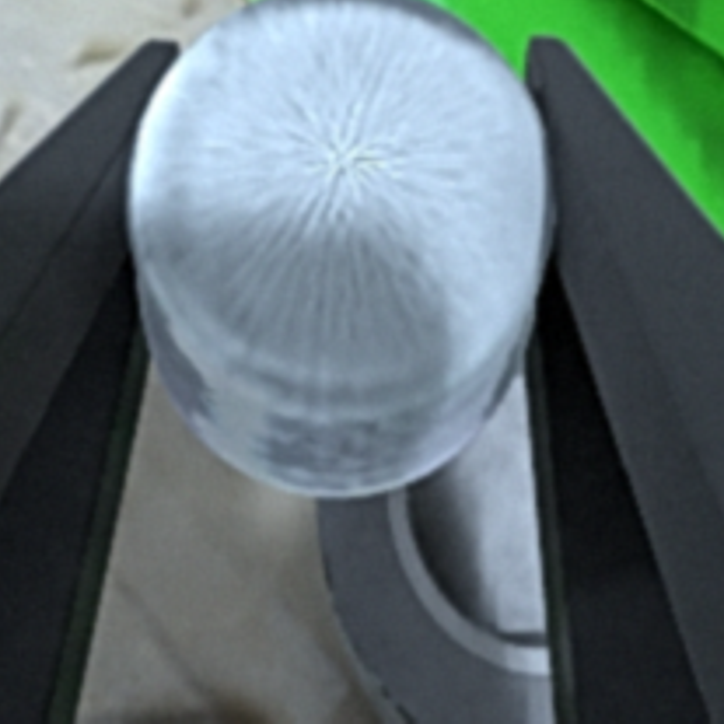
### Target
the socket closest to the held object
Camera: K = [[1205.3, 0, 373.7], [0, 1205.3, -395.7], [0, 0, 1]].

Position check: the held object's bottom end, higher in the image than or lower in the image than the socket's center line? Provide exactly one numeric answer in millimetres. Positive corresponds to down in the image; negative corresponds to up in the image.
6.9
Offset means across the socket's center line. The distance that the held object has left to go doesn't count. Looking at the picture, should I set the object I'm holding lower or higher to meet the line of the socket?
higher
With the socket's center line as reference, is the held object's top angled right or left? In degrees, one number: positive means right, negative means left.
4
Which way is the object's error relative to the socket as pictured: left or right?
Left
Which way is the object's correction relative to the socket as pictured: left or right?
Right
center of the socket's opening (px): (528, 487)
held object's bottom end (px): (339, 261)
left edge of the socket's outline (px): (404, 488)
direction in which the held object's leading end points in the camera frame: [-0.03, 0.76, 0.65]
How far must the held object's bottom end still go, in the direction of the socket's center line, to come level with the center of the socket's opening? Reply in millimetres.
Hard to tell when looking along the axis: roughly 74 to 95 mm. A side view would help.
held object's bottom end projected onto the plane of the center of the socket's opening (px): (372, 553)
